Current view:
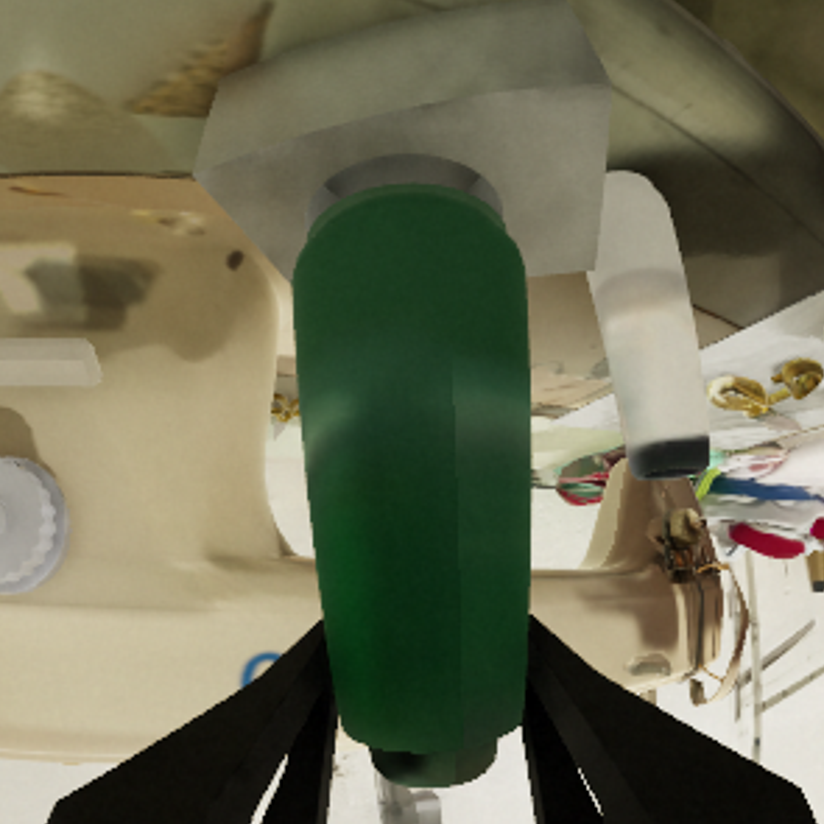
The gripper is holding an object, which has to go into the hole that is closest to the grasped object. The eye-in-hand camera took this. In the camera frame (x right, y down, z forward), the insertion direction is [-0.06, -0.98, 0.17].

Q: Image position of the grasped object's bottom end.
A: (407,246)
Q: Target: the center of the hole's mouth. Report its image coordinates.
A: (404,224)
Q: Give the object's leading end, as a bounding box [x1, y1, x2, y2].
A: [306, 183, 506, 292]
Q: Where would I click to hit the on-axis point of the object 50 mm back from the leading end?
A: (417,444)
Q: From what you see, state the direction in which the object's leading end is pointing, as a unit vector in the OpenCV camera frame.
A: [-0.05, -0.99, 0.11]
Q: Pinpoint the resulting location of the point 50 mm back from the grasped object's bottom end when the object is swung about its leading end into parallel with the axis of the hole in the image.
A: (418,441)
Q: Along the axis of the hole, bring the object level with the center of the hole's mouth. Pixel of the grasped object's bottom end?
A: (403,189)
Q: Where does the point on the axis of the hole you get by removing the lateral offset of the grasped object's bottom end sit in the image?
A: (407,278)
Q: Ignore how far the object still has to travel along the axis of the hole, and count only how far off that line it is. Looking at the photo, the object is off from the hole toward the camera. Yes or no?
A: Yes
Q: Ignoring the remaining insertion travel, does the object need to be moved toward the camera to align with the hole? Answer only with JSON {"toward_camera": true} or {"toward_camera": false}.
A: {"toward_camera": false}
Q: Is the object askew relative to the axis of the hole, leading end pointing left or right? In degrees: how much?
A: 0°
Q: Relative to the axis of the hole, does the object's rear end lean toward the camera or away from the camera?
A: away
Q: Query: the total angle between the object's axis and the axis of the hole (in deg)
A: 4°
